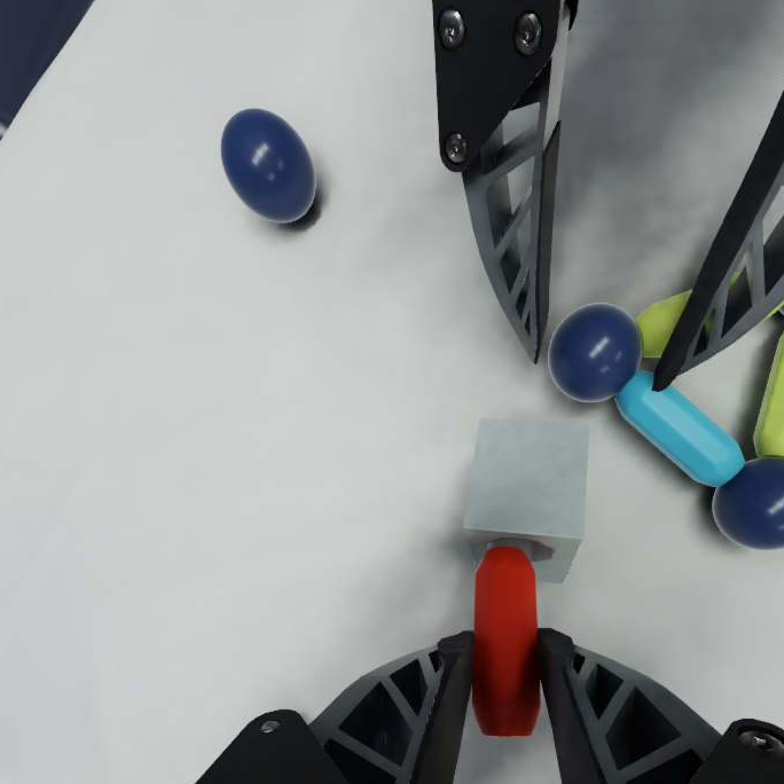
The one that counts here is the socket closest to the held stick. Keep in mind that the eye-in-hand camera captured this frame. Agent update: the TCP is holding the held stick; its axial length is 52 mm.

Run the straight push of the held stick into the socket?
Not yet. Tilt the held stick's tail end 7° to the left and 6° away from the viewer, pivoting on its leading end. Shift the held stick 4.5 mm to the right. Then guide it straight in.

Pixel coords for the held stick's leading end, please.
x=505, y=554

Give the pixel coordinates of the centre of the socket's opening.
x=519, y=550

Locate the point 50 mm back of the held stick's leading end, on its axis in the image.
x=506, y=727

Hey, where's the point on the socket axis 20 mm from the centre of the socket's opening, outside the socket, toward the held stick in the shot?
x=513, y=613

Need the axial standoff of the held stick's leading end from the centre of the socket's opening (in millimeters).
1.7 mm

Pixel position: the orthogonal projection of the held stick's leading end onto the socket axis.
x=519, y=556

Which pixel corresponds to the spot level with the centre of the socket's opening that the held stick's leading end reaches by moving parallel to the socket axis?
x=505, y=549

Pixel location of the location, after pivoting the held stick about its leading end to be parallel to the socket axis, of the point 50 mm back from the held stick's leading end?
x=485, y=725
